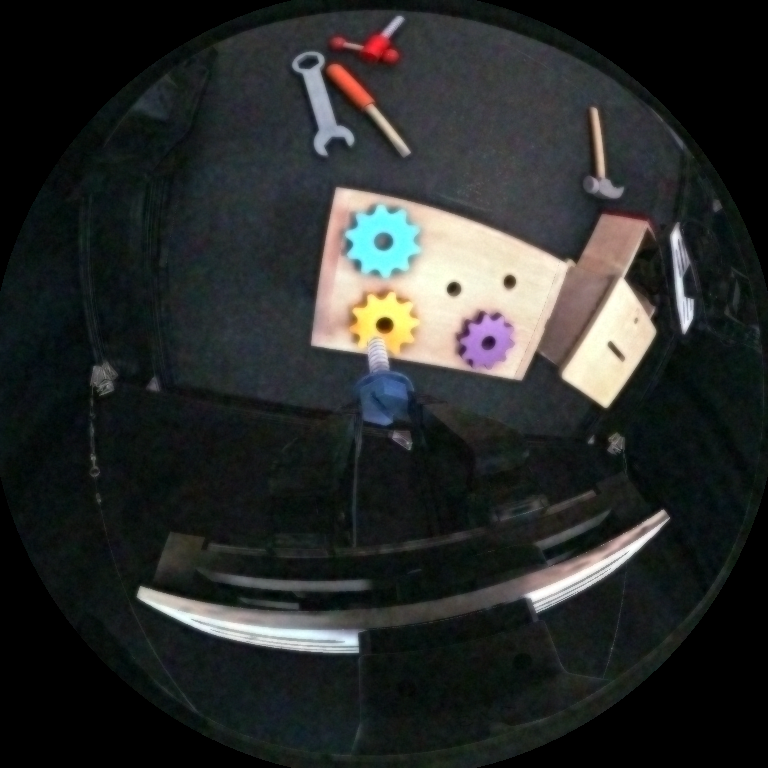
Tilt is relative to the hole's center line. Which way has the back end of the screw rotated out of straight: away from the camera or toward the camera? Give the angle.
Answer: Away from the camera, 14°

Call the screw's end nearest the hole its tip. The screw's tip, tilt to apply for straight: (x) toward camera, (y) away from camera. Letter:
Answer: y

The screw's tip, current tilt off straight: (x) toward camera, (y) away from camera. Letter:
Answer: x

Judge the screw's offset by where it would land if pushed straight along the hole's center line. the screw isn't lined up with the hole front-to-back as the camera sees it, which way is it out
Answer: back, away from the camera

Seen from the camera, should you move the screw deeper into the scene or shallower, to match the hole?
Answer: Shallower

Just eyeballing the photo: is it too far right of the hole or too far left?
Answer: It's too far left.

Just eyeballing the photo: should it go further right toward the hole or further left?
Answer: It should go further right.
